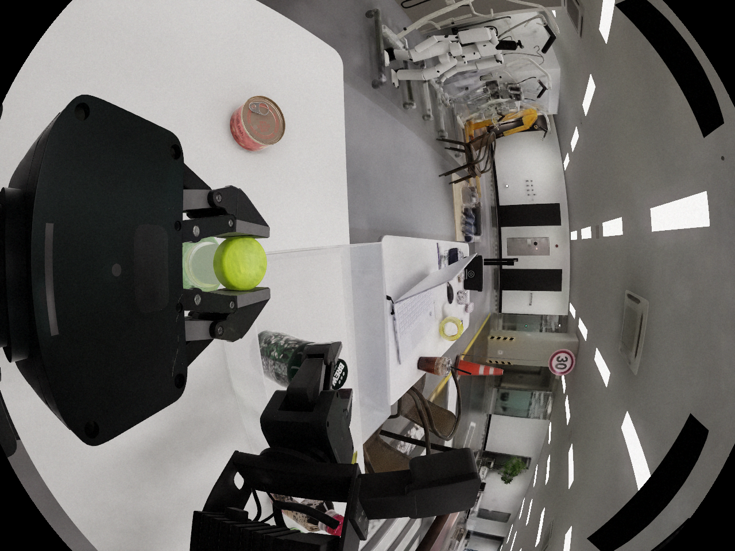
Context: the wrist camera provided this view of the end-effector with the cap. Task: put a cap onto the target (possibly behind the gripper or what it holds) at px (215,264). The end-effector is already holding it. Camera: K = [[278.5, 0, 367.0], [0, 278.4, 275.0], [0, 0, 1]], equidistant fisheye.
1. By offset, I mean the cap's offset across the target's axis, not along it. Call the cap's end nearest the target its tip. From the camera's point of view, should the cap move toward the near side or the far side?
Toward the near side.
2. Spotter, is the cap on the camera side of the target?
No
